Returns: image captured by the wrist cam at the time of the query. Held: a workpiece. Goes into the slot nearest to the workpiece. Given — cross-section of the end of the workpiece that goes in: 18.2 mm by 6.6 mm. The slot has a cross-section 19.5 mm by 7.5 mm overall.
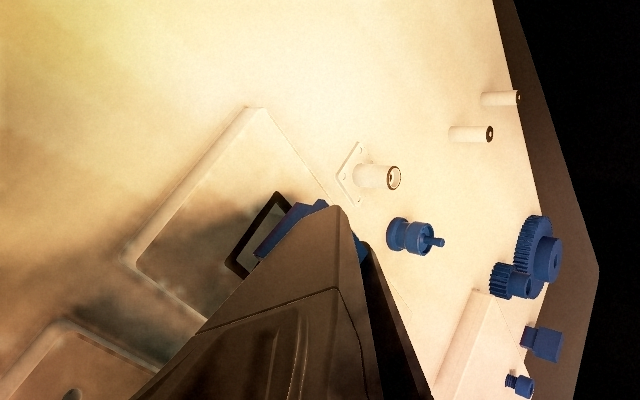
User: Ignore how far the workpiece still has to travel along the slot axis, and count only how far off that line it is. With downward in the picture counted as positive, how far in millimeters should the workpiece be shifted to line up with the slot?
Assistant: +1.9 mm
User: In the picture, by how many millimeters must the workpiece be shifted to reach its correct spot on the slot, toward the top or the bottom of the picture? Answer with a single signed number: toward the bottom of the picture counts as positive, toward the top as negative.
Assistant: +1.9 mm
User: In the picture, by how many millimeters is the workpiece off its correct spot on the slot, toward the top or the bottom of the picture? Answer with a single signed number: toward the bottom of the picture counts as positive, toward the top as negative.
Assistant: -1.9 mm
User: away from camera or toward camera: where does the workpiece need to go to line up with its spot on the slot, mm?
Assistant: toward camera, 1.7 mm
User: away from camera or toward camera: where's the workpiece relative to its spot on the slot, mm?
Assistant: away from camera, 1.7 mm
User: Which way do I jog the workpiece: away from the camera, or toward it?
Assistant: toward
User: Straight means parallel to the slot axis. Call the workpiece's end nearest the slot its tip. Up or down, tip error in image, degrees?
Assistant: Up 3°
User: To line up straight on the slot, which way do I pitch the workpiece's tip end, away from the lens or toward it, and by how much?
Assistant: Toward the lens, 8°
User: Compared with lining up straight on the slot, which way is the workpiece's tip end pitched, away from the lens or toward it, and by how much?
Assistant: Away from the lens, 8°
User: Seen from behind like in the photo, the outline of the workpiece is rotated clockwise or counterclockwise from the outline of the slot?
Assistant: clockwise
